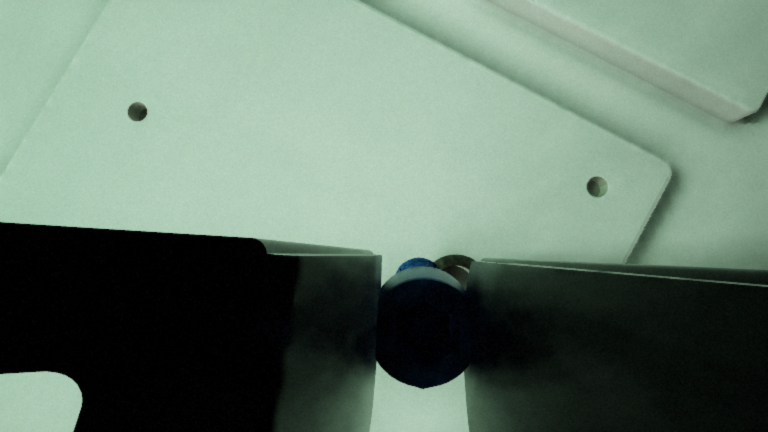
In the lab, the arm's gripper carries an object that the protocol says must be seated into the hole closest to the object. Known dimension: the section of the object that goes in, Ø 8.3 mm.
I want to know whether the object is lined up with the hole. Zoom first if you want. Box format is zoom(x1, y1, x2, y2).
zoom(290, 180, 490, 380)
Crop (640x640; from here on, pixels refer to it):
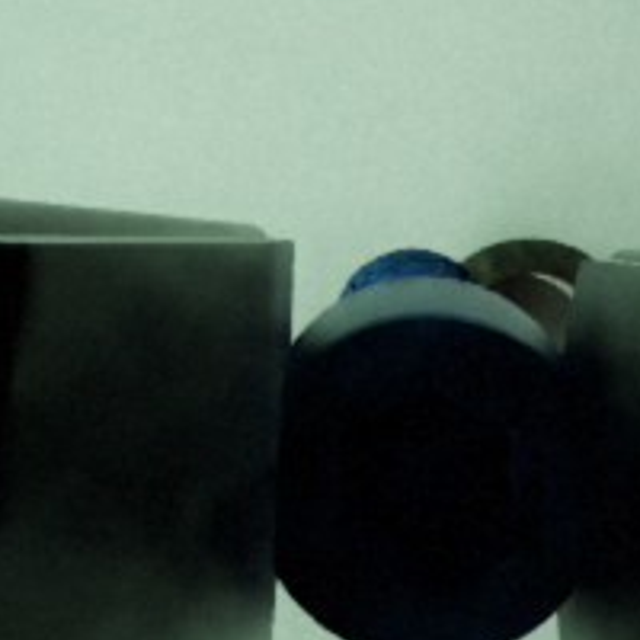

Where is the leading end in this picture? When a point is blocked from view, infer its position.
(412, 325)

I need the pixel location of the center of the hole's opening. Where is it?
(530, 352)

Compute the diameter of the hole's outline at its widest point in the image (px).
159 px

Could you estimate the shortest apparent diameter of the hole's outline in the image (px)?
156 px

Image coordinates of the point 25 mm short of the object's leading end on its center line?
(421, 462)

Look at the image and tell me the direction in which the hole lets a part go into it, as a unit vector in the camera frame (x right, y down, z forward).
[0.05, 0.09, 0.99]

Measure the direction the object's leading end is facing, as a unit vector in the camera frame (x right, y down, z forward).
[0.05, -0.08, 1.00]

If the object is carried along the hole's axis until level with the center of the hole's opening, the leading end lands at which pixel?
(410, 320)

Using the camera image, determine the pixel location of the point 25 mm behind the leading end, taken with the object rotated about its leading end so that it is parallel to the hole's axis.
(420, 344)

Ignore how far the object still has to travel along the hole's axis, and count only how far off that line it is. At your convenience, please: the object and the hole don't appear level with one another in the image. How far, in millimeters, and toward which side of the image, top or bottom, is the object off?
Toward the top, 1.7 mm

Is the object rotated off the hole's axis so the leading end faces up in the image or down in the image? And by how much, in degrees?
up, 10°

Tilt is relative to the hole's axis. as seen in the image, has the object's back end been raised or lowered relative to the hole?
it's been lowered.

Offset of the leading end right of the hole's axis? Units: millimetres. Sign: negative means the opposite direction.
-6.8

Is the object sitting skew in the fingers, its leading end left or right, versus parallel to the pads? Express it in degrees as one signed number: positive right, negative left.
1
